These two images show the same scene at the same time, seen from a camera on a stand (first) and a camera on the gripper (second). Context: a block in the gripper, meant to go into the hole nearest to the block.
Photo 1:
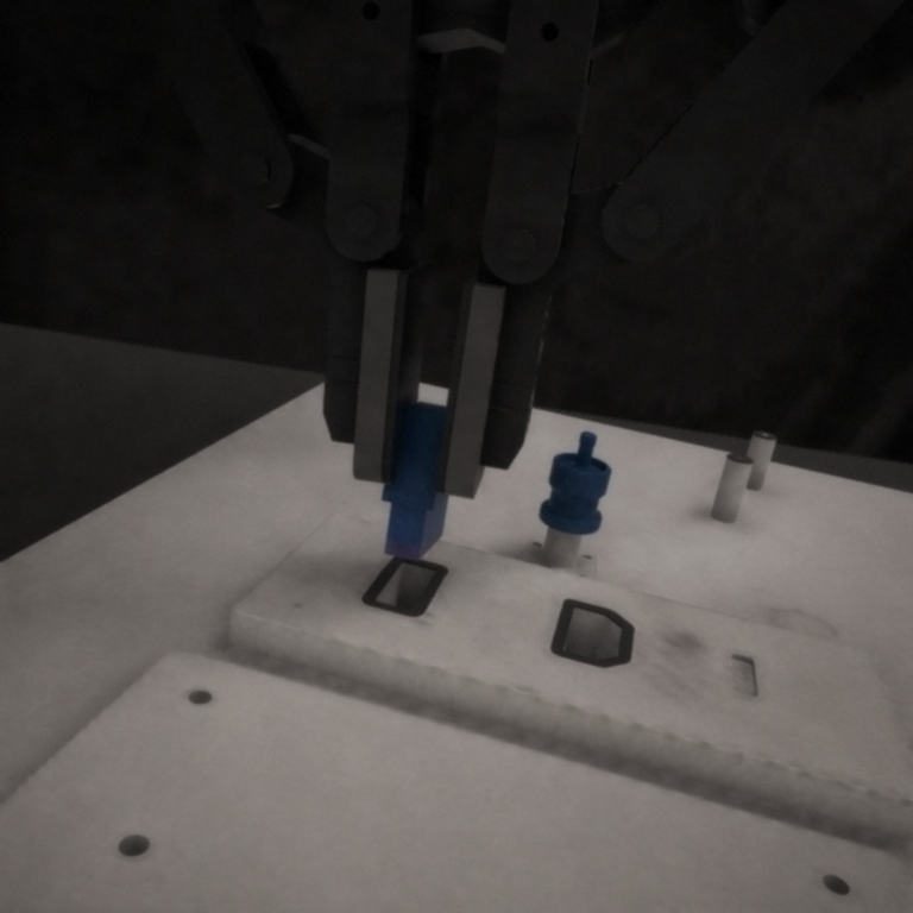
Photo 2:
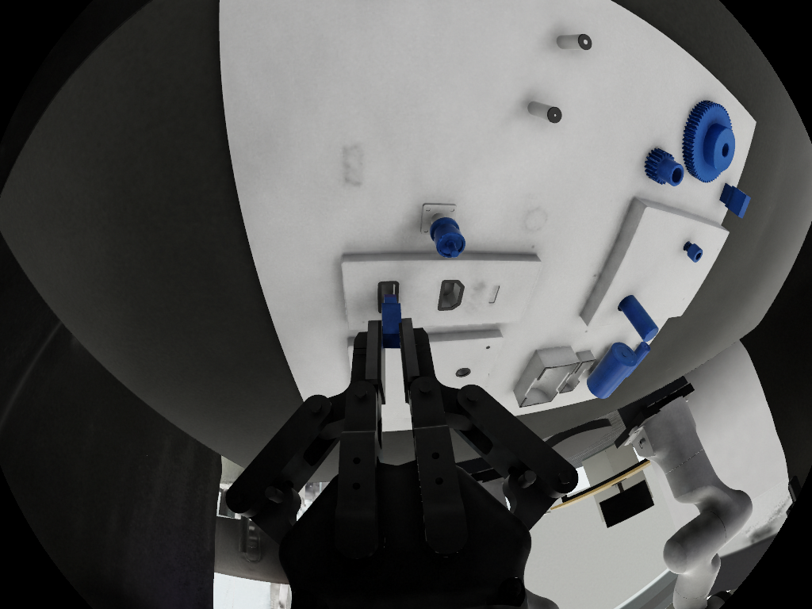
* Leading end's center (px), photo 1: (414, 544)
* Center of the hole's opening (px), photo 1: (407, 583)
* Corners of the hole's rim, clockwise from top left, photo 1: (402, 559), (438, 569), (411, 610), (372, 600)
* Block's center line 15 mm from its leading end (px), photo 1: (426, 469)
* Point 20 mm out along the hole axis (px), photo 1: (423, 489)
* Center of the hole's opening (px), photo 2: (388, 297)
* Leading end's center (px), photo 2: (389, 307)
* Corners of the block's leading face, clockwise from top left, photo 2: (383, 294), (396, 294), (394, 320), (383, 320)
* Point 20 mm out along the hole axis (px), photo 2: (390, 322)
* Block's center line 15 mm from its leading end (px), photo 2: (390, 325)
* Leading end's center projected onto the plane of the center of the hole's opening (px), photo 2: (388, 297)
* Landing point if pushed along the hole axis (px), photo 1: (407, 583)

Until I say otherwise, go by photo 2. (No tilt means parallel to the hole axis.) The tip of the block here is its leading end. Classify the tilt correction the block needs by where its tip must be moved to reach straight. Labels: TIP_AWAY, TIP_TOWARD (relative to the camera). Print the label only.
TIP_TOWARD

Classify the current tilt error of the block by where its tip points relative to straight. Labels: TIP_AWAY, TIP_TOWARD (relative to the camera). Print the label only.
TIP_AWAY

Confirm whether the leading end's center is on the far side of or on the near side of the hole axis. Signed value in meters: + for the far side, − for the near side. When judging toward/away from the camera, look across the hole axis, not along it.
-0.0001

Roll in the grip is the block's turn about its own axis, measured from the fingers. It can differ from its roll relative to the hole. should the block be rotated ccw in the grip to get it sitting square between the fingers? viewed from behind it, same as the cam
yes

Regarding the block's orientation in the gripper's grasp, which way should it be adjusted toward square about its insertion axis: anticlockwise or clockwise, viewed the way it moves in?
Anticlockwise

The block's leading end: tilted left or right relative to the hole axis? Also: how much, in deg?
1.2 degrees right

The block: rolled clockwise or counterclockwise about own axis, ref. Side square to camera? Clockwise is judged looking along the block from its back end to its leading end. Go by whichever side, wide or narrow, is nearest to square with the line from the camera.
Clockwise
